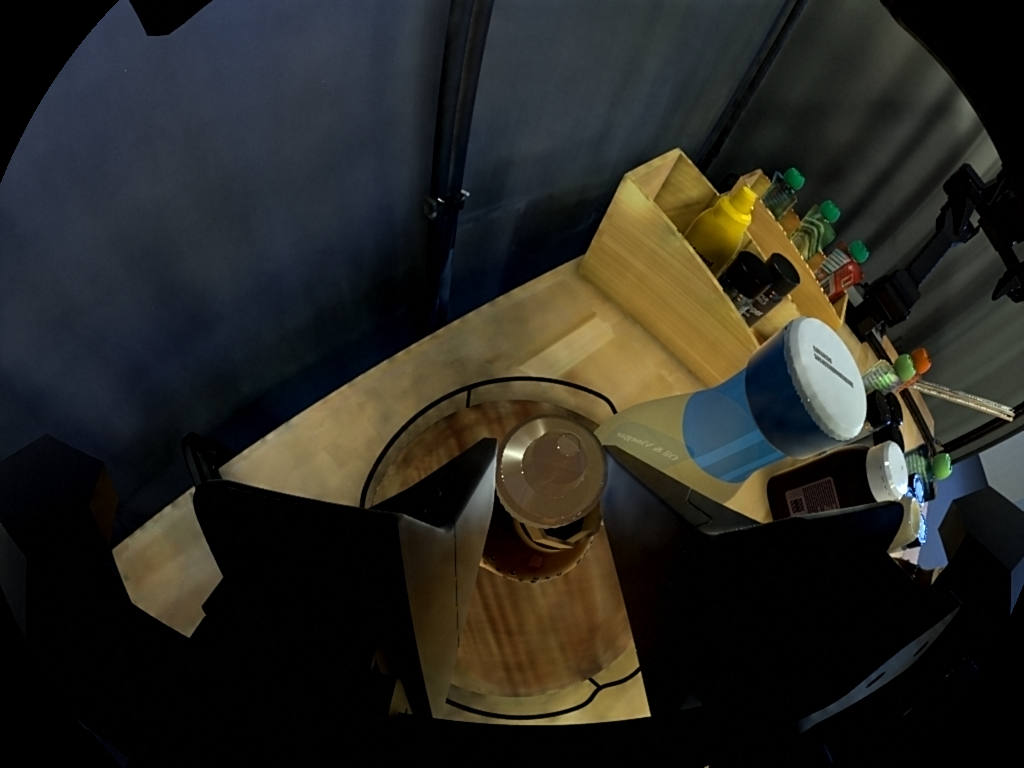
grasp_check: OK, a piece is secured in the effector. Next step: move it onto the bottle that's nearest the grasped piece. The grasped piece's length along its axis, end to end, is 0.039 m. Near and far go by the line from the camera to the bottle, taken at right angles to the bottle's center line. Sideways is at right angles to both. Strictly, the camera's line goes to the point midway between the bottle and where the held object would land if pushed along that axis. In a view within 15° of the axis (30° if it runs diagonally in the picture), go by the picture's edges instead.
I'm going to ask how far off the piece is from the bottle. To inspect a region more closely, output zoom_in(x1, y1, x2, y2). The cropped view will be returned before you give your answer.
zoom_in(460, 380, 660, 580)
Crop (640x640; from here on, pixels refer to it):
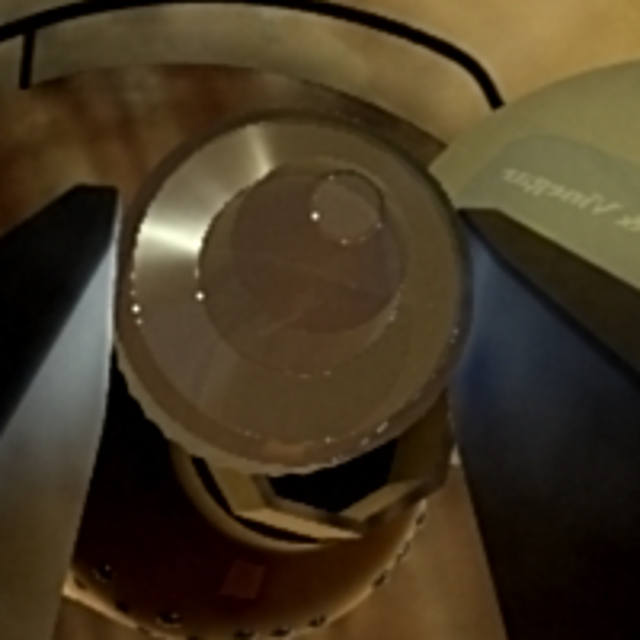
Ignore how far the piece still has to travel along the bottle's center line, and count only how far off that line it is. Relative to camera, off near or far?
Near
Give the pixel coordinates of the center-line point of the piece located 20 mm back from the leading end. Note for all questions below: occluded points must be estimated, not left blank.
[304, 269]
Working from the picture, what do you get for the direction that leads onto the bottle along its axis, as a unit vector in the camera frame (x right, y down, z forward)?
[-0.19, 0.42, 0.89]
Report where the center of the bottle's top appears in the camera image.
[347, 406]
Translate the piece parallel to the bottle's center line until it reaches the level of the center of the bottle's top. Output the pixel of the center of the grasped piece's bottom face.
[265, 319]
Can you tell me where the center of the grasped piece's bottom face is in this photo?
[274, 313]
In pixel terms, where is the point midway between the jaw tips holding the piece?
[258, 252]
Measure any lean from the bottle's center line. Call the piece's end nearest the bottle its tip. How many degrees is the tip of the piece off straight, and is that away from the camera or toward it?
9°, away from the camera
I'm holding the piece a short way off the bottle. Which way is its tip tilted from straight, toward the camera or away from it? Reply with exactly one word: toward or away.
away
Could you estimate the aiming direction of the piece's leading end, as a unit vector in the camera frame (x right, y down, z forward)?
[-0.03, 0.41, 0.91]
